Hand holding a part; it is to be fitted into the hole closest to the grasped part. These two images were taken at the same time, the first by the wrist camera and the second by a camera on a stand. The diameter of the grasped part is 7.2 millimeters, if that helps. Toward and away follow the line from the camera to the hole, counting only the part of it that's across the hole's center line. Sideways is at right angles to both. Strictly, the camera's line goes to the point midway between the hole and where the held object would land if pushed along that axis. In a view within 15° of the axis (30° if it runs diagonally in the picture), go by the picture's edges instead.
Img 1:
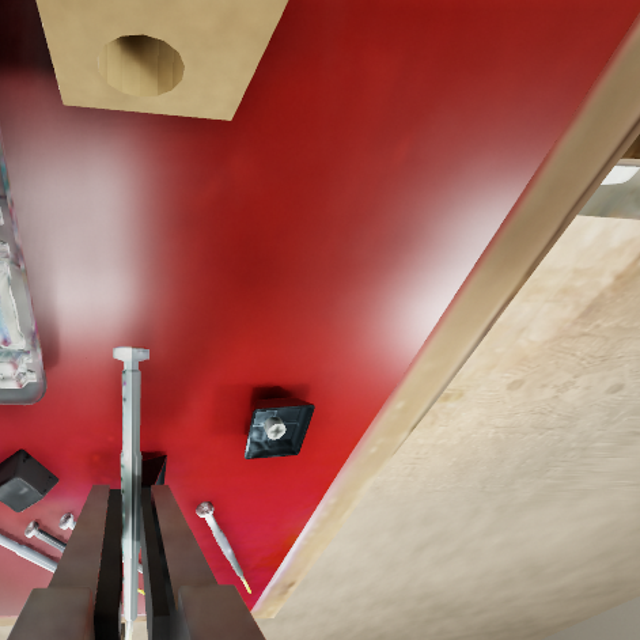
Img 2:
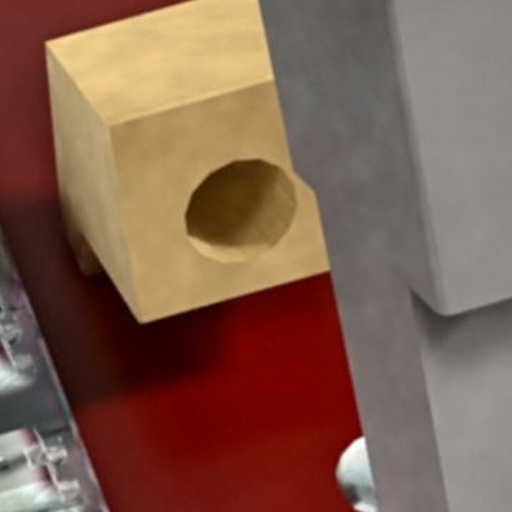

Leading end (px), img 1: (131, 346)
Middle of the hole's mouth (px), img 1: (141, 69)
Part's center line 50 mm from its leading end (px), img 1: (128, 565)
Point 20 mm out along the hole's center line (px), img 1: (137, 262)
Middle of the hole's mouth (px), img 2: (241, 211)
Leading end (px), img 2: (375, 465)
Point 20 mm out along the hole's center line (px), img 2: (320, 309)
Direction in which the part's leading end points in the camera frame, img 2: [-0.11, -0.43, 0.90]
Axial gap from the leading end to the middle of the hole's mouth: 31.7 mm
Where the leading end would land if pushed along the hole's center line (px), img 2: (244, 291)
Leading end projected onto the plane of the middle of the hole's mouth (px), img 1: (133, 110)
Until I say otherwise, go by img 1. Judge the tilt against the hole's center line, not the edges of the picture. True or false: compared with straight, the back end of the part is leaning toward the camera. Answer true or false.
true
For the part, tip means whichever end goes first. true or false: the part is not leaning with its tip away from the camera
false
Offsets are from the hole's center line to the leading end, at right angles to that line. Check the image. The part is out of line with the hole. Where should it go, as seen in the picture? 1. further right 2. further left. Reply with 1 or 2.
1
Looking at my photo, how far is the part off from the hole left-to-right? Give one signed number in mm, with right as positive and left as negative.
-0.9 mm
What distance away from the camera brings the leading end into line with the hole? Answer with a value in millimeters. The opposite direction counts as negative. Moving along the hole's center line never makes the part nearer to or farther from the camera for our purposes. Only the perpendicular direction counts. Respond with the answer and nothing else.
-8.9
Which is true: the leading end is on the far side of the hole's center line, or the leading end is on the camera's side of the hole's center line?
Far side
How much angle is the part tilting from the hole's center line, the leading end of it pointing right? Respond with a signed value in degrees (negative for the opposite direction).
0.3
